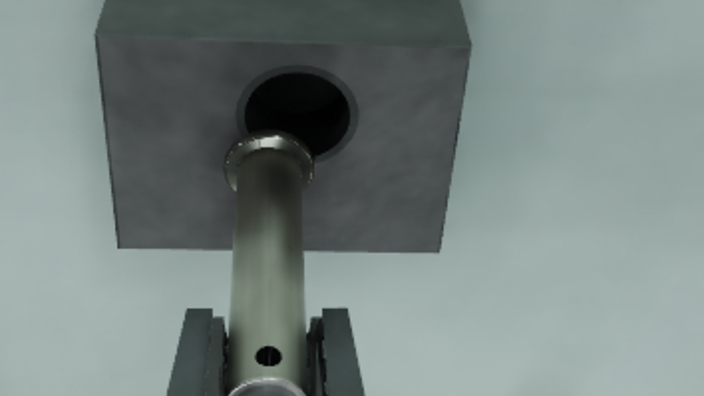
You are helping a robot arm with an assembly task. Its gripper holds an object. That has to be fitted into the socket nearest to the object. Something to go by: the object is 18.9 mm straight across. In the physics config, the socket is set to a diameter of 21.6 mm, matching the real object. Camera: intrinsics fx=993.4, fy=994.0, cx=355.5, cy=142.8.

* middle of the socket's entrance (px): [297, 117]
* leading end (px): [269, 164]
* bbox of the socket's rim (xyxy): [244, 72, 350, 158]
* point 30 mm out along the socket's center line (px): [297, 213]
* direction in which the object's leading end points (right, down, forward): [-0.07, -0.60, 0.80]
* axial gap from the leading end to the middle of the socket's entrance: 0.2 mm
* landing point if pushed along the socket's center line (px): [269, 163]
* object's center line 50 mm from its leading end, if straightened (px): [262, 345]
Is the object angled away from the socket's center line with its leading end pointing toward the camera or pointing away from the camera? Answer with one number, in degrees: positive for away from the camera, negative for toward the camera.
0
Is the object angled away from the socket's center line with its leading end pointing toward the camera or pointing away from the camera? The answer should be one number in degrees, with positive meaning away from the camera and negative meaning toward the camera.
0
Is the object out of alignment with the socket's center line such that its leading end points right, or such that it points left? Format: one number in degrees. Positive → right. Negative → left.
-1
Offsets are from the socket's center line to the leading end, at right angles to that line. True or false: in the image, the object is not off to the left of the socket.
False
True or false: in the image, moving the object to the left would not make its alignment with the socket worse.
False
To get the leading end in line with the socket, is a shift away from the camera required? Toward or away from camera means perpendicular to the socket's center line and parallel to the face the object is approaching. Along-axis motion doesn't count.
no
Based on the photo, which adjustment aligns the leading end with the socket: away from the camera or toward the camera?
toward
